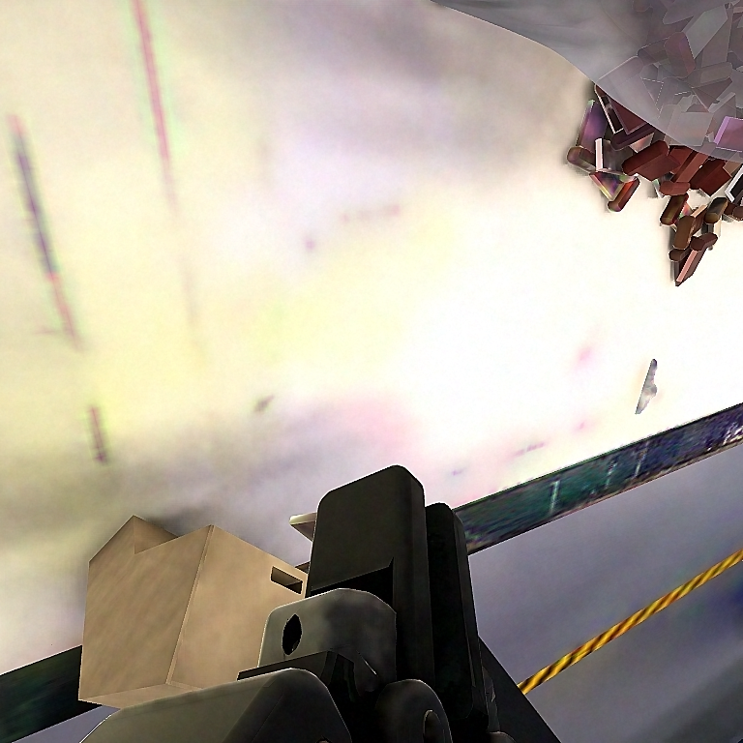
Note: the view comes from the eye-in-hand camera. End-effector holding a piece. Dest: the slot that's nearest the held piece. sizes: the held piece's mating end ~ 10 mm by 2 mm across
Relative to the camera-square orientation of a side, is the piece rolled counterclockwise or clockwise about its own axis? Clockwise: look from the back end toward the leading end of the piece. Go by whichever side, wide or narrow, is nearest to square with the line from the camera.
Clockwise

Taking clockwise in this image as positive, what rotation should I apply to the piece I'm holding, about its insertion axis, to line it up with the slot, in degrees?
-5°

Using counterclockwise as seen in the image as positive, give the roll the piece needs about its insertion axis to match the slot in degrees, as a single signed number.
5

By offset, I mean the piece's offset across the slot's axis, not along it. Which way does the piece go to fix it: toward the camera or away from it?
Away from the camera, 9.1 mm.

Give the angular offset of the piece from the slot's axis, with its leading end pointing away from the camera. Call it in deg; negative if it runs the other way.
3

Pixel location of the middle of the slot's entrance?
(286, 580)

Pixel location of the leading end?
(303, 531)

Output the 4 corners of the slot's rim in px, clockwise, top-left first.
(272, 566), (302, 581), (300, 594), (270, 580)

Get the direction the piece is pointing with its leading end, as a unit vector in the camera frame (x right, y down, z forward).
[-0.82, 0.28, 0.50]

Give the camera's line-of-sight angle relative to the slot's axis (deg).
48

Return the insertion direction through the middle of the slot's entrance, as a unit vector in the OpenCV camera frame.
[-0.81, 0.40, 0.42]

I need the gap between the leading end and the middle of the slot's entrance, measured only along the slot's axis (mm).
16.5

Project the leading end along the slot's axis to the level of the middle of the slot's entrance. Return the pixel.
(253, 547)

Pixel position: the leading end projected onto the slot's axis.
(336, 566)

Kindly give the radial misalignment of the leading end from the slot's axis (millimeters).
13.5
